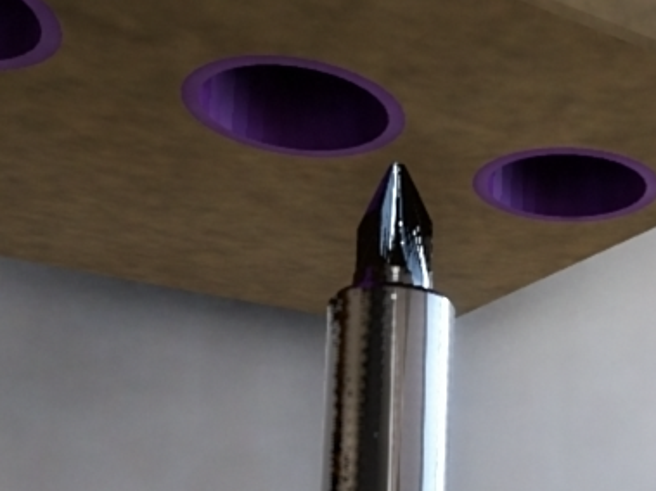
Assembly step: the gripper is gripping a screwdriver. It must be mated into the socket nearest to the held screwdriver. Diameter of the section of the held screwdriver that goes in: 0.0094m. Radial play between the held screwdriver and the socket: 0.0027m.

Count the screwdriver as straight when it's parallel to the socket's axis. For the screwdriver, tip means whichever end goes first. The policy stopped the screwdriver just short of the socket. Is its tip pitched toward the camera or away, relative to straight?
Its tip is pitched away from the camera.
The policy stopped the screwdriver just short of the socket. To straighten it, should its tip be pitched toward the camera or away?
Its tip should be pitched toward the camera.
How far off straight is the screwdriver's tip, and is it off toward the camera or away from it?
3°, away from the camera
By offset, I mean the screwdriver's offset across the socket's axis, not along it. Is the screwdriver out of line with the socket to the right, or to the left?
right
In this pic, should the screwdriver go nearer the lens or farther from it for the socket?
Farther
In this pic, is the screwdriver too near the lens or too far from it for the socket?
Too near
